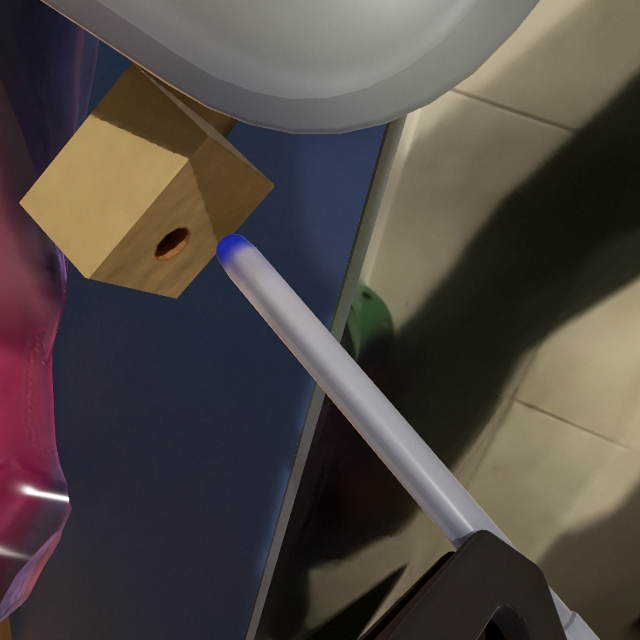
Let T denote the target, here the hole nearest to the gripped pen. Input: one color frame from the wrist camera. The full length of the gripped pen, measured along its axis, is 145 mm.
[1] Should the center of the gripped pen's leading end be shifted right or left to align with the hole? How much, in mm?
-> left, 8.9 mm
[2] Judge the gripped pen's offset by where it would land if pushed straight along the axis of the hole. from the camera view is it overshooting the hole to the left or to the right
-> to the right
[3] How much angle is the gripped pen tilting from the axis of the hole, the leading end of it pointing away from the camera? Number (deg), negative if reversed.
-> 0
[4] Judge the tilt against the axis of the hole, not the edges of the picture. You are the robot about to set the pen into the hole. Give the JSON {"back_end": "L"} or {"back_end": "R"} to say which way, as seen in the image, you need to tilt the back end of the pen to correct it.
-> {"back_end": "R"}
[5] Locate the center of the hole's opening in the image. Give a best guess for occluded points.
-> [172, 244]
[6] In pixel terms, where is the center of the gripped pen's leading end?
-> [226, 242]
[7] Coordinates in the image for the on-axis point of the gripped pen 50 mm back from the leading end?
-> [369, 411]
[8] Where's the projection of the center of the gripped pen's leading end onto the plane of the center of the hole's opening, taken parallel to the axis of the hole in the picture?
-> [201, 217]
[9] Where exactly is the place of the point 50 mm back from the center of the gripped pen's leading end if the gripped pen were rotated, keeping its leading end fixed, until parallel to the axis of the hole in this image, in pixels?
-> [381, 400]
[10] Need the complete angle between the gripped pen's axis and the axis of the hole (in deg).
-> 4°
